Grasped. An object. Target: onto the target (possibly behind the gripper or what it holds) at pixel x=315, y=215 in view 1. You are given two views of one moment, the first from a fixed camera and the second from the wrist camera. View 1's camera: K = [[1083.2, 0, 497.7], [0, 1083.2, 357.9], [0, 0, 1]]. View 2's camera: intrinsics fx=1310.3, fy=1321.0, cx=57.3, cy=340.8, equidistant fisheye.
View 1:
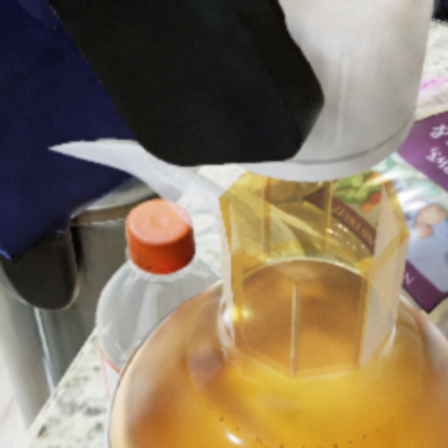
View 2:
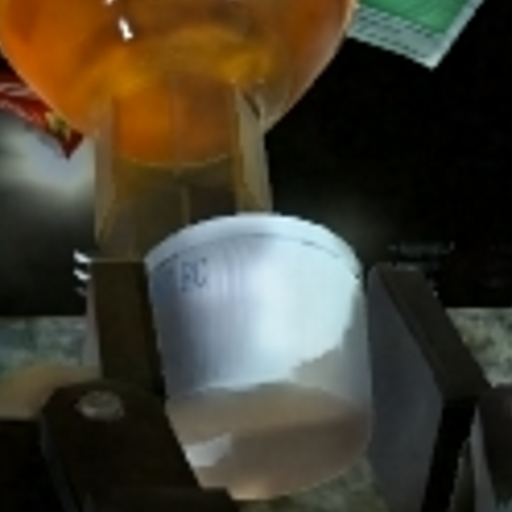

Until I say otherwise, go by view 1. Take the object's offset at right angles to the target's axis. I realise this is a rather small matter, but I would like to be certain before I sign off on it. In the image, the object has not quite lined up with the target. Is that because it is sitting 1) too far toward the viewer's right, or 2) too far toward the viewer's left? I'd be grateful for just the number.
2

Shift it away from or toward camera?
Toward

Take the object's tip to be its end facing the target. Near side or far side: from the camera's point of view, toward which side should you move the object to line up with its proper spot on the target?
Near side

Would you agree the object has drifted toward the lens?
No

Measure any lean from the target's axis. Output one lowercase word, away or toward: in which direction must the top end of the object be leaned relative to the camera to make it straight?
away

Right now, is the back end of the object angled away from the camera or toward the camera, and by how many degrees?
Toward the camera, 3 degrees
